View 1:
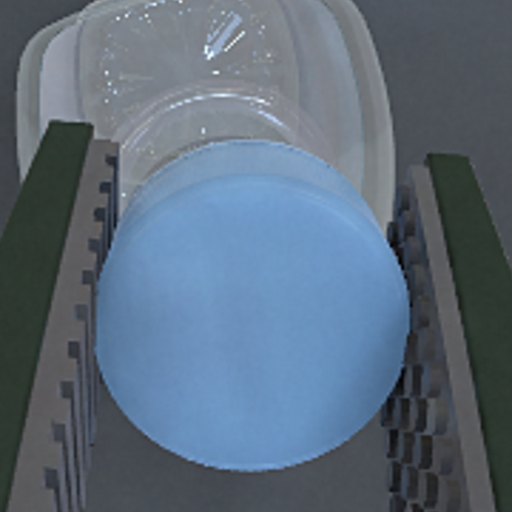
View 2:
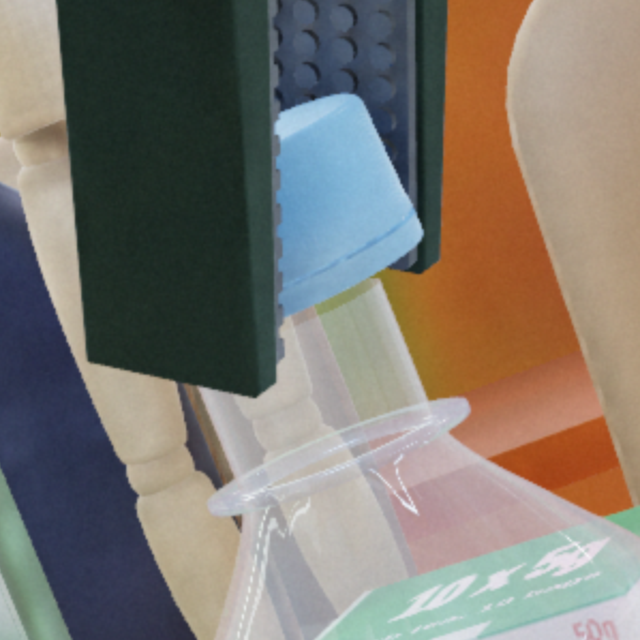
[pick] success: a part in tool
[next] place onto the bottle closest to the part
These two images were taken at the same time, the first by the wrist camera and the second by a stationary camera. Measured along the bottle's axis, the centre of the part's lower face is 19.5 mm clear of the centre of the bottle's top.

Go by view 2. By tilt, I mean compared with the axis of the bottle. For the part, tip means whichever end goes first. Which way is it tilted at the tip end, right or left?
right
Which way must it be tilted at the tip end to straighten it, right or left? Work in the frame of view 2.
left
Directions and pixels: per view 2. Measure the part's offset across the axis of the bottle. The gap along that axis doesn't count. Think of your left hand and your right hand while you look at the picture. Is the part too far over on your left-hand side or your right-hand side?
It's too far over on the right-hand side.
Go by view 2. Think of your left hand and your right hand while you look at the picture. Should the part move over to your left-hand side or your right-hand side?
It should move over to the left-hand side.
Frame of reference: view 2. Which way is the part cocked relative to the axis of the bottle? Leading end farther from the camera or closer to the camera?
farther
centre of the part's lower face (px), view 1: (247, 274)
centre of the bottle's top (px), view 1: (219, 205)
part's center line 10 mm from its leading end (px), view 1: (249, 304)
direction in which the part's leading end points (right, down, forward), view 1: [-0.01, -0.20, 0.98]
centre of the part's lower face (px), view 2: (303, 288)
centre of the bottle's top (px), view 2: (335, 450)
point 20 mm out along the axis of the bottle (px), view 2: (273, 296)
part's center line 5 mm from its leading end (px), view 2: (286, 250)
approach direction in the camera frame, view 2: [0.38, 0.92, 0.14]
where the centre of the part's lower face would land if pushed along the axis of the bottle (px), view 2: (364, 438)
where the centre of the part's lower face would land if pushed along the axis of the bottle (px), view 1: (233, 227)
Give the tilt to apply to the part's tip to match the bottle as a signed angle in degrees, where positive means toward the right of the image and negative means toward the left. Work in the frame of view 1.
-3.2°
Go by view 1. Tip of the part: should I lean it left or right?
Left.
